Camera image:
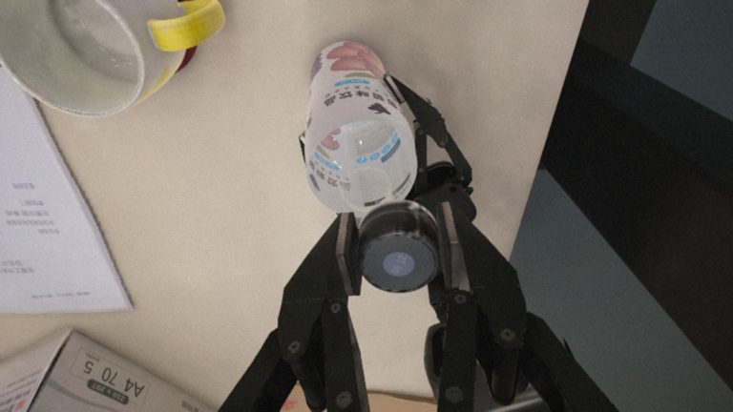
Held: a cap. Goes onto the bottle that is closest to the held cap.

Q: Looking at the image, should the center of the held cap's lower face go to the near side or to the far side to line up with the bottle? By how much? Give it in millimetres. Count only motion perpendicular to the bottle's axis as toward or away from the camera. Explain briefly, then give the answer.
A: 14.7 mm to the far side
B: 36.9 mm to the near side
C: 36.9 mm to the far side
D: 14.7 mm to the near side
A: Leading end at (398, 232), bottle at (370, 211)
Gap along the axis ≈ 34.9 mm
Pushed straight on, it lands at (386, 183)
Its miss has a component of 24.0 px to the near side
Scale that way ≈ 1.63 px/mm
Offset = 24.0 / 1.63 = 14.7 mm
Answer: A

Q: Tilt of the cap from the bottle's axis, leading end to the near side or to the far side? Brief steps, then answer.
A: Leading end at (398, 232)
20 mm back along its center line: (399, 264)
If it were straight, that would be at (406, 268)
The difference has a component of 4.9 px to the near side
At about 1.86 px/mm, that's 4.9 / 1.86 = 2.6 mm
Its tail end leans asin(2.6 / 20) = 7° that way, so its leading end points to the far side
Answer: Far side

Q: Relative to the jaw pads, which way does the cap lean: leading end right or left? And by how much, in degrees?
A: 1° left

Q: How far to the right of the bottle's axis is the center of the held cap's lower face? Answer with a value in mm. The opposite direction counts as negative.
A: 10.5

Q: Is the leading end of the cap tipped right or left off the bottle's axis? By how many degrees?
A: 7° right

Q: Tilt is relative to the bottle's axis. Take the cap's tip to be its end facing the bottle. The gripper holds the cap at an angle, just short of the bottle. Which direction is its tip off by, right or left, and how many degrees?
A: Right, 7 degrees

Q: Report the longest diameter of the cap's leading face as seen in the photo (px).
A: 78

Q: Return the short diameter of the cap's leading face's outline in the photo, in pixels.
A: 64

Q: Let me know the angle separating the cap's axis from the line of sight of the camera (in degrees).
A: 35

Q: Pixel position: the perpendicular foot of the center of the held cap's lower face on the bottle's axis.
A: (378, 261)
